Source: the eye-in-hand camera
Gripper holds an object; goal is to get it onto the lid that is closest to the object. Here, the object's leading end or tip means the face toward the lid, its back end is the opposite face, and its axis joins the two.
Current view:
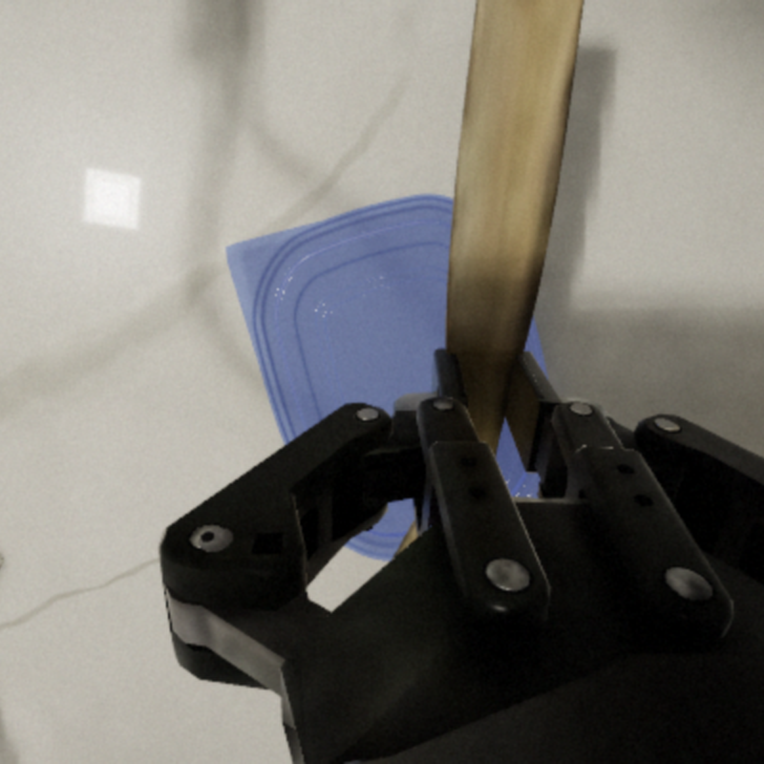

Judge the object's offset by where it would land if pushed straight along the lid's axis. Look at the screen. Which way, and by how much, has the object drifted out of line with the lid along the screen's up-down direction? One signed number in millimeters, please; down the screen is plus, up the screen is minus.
-5 mm

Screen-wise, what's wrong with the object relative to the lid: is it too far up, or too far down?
It's too far up on the screen.

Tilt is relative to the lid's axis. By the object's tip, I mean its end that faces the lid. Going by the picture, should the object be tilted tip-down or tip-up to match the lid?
tip-down

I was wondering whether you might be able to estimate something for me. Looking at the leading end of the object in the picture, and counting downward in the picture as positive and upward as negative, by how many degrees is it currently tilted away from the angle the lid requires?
-13°

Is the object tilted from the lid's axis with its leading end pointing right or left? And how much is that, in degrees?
6 deg right
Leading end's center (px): (481, 416)
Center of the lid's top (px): (411, 390)
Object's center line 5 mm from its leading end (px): (483, 424)
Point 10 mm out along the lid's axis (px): (414, 395)
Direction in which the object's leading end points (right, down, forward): [0.02, -0.43, 0.90]
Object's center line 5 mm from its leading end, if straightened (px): (485, 421)
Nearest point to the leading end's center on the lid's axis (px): (435, 432)
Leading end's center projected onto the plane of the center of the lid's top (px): (445, 378)
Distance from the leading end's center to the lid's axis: 16 mm
